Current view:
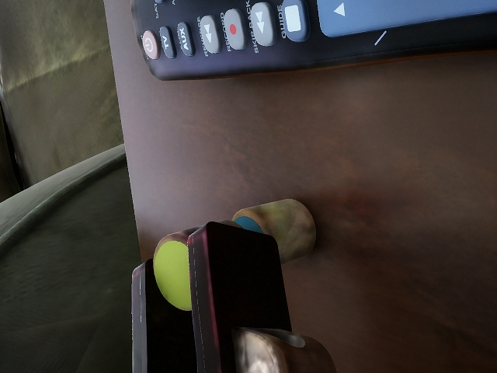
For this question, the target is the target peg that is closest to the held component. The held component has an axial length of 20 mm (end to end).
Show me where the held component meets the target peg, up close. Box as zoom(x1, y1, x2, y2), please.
zoom(120, 140, 300, 320)
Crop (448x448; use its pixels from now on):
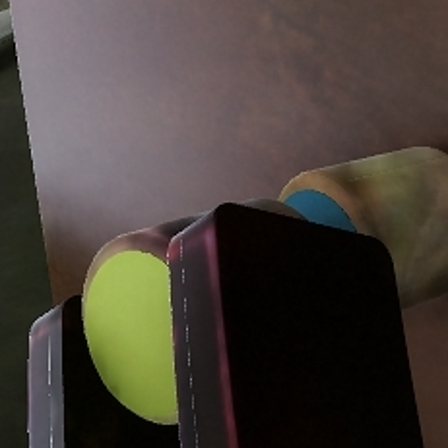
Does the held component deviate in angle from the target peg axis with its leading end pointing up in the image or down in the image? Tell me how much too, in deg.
Up, 2°
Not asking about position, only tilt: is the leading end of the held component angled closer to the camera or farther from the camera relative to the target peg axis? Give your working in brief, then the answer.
If it were straight, the held component would be seen about 53° from end-on
It's seen about 44° from end-on
Its back end leans 53 - 44 = 9° closer to the camera, so its leading end points farther from the camera
So: Farther
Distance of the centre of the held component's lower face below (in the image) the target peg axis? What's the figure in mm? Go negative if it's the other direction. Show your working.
Leading end at (276, 281), target peg at (318, 252)
Gap along the axis ≈ 6.6 mm
Pushed straight on, it lands at (321, 267)
Its miss has a component of 15.4 px down in the image
Scale that way ≈ 9.09 px/mm
Offset = 15.4 / 9.09 = 1.7 mm
So: +1.7
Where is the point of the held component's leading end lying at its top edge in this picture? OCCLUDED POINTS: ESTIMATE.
(249, 199)
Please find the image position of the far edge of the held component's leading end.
(218, 298)
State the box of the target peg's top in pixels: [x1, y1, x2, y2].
[266, 172, 376, 332]
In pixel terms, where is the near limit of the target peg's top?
(371, 236)
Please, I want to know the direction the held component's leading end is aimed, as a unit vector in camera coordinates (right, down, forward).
[0.62, -0.13, 0.77]
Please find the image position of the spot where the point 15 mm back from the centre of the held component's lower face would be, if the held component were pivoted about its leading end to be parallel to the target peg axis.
(158, 317)
